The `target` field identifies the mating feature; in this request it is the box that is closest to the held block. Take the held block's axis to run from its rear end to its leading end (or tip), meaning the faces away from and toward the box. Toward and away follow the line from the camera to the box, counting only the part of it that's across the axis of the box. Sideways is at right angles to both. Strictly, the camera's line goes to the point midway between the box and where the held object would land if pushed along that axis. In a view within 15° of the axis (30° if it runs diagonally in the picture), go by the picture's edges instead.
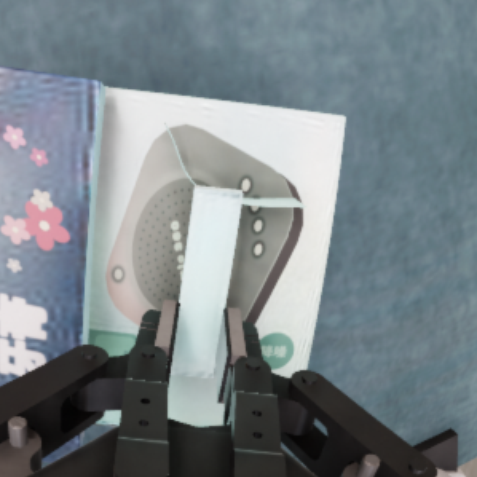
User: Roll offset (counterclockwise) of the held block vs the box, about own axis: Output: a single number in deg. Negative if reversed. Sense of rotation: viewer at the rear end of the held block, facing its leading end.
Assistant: -1
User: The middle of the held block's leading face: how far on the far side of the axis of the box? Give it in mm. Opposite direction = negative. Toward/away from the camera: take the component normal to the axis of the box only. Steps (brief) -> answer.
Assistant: Leading end at [204, 283], box at [208, 282]
Gap along the axis ≈ 18.2 mm
Pushed straight on, it lands at [199, 271]
Its miss has a component of 13.6 px to the near side
Scale that way ≈ 2.14 px/mm
Offset = 13.6 / 2.14 = 6.4 mm
Final answer: -6.4
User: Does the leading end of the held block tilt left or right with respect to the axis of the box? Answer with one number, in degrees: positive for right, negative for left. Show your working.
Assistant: Leading end at [204, 283]
10 mm back along its center line: [204, 292]
If it were straight, that would be at [208, 291]
The difference has a component of 3.0 px left
At about 2.61 px/mm, that's 3.0 / 2.61 = 1.1 mm
Its rear end leans asin(1.1 / 10) = 6° that way, so its leading end points right
Final answer: 6
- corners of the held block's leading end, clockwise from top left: [194, 184], [241, 190], [213, 371], [170, 366]
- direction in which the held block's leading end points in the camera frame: [0.00, -0.02, 1.00]
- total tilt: 7°
